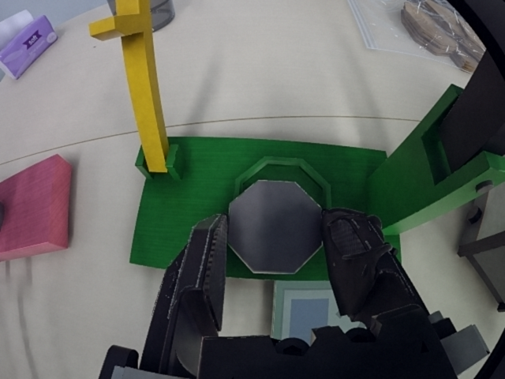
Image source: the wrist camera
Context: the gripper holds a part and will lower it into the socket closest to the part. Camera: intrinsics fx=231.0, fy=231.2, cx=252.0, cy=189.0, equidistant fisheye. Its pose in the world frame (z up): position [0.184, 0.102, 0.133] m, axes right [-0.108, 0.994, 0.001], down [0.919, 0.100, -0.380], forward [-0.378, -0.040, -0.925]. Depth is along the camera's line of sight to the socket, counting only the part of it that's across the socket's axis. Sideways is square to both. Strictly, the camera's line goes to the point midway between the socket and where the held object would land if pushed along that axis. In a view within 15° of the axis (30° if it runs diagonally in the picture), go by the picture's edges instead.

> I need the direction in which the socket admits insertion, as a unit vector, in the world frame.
[0.00, 0.00, -1.00]
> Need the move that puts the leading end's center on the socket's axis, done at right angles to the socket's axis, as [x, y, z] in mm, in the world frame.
[-16.9, 4.1, 0.0]
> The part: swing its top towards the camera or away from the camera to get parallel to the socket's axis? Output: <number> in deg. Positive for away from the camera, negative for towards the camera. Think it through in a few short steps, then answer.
If it were straight, the part would be seen about 13° from end-on
It's seen about 13° from end-on
Its top leans 13 - 13 = 0°
So: 0
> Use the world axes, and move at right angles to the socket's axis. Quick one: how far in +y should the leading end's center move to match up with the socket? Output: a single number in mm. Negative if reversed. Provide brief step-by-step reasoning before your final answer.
Move right ≈ -0.9 mm, along [0.28, 0.96, 0.00]
Move away from the camera ≈ 17.4 mm, along [-0.96, 0.28, 0.00]
y: -0.9 × 0.96 + 17.4 × 0.28 = 4.0 mm
So: 4.0
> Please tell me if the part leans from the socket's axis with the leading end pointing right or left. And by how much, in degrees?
0 degrees
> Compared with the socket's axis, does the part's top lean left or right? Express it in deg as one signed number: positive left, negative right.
0
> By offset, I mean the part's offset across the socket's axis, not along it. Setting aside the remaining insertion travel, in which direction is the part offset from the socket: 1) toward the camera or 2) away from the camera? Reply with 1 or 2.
1
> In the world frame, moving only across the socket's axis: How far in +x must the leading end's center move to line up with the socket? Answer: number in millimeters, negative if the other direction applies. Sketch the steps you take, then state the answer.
Move right ≈ -0.9 mm, along [0.28, 0.96, 0.00]
Move away from the camera ≈ 17.4 mm, along [-0.96, 0.28, 0.00]
x: -0.9 × 0.28 + 17.4 × -0.96 = -17.0 mm
So: -17.0
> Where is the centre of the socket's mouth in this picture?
x=283, y=200
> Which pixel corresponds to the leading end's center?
x=273, y=229
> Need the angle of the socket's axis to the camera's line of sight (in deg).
21 degrees
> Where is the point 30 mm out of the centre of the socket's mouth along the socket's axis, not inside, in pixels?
x=292, y=176
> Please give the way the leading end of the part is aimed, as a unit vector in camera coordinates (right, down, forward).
[0.00, 0.38, 0.93]
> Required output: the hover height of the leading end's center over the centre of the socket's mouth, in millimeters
2.5 mm
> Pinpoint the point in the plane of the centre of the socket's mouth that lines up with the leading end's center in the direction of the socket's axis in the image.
x=273, y=230
